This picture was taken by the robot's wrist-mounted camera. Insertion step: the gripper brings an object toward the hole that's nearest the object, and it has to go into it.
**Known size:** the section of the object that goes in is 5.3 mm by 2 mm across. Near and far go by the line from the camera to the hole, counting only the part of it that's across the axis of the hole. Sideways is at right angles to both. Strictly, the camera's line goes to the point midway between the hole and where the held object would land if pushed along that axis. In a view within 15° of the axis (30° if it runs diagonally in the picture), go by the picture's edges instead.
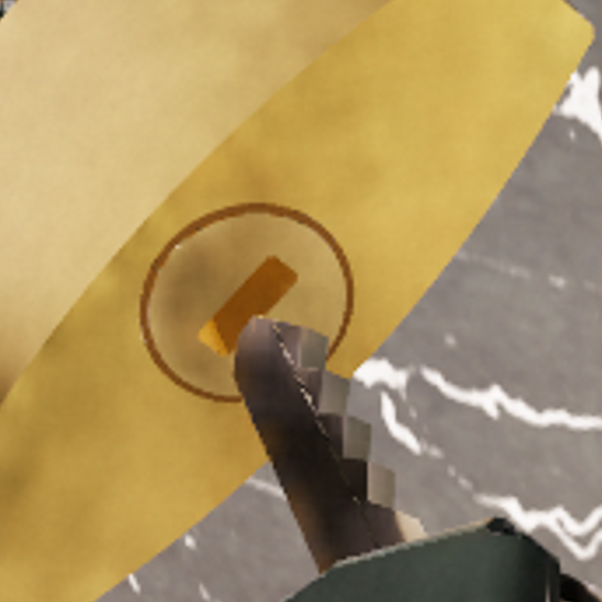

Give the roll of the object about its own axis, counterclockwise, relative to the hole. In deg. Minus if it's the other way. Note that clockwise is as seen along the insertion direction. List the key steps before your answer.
Across its leading end, its midline runs from [237, 358] to [275, 306]
Matched to the hole, that would run from [233, 355] to [280, 308]
So it's rolled about 11° counterclockwise
Answer: 11

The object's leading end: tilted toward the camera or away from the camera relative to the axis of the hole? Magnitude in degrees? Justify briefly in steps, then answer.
If it were straight, the object would be seen about 29° from end-on
It's seen about 40° from end-on
Its tail end leans 40 - 29 = 11° away from the camera, so its leading end points toward the camera
Answer: toward, 11°

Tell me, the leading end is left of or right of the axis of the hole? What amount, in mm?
left, 0.3 mm

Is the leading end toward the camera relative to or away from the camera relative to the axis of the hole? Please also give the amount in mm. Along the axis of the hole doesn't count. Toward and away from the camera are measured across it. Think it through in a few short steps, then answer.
Leading end at [256, 332], hole at [248, 306]
Gap along the axis ≈ 10.8 mm
Pushed straight in, it lands at [211, 245]
Its miss has a component of 70.8 px toward the camera
Scale that way ≈ 16.46 px/mm
Offset = 70.8 / 16.46 = 4.3 mm
Answer: toward, 4.3 mm

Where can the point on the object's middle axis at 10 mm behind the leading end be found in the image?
[314, 454]

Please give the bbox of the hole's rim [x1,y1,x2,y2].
[194, 251, 301, 359]

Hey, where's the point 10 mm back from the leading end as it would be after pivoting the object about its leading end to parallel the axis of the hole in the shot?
[304, 423]
